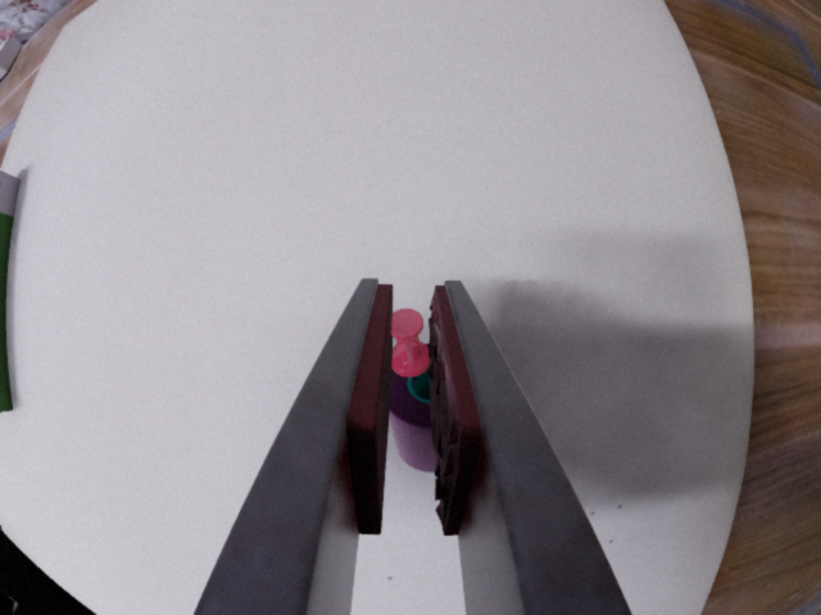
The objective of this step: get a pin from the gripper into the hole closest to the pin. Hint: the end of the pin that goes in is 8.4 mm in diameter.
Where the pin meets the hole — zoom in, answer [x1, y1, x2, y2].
[370, 310, 500, 440]
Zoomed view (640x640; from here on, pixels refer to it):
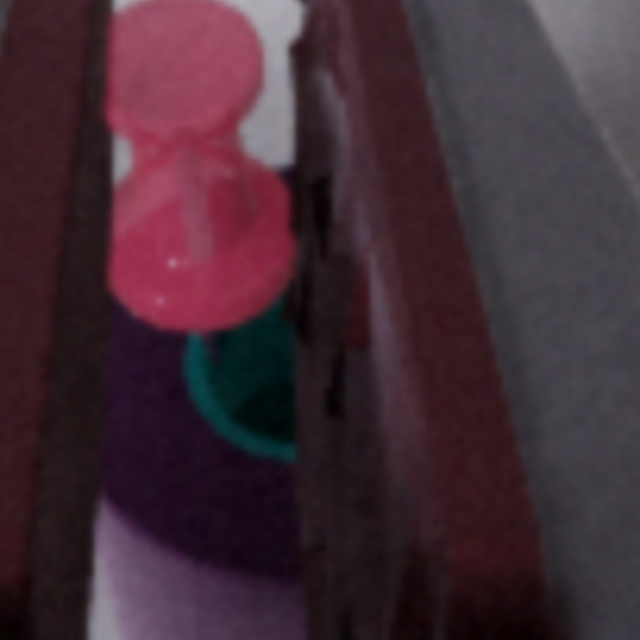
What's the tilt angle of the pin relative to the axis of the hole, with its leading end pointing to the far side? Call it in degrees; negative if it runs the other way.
0
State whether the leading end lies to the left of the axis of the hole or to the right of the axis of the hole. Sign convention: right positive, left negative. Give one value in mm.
-4
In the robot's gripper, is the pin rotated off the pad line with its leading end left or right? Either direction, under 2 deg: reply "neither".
right
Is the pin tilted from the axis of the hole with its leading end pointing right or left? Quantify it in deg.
right, 1 deg
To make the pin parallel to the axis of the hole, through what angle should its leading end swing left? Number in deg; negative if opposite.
+1
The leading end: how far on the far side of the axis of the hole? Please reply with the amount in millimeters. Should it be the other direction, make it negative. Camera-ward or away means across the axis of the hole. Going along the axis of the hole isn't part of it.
-1
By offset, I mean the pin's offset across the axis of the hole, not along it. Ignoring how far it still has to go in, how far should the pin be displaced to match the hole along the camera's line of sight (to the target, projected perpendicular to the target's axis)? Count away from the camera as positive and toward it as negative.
+1 mm
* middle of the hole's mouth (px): (298, 358)
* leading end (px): (217, 369)
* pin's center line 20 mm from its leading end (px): (181, 114)
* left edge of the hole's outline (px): (203, 365)
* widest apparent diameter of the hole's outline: 192 px
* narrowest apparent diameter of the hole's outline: 164 px
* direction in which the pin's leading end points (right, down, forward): [0.08, 0.67, 0.73]
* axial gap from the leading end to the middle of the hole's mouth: 1 mm
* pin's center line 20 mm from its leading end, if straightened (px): (191, 112)
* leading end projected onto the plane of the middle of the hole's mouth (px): (218, 382)
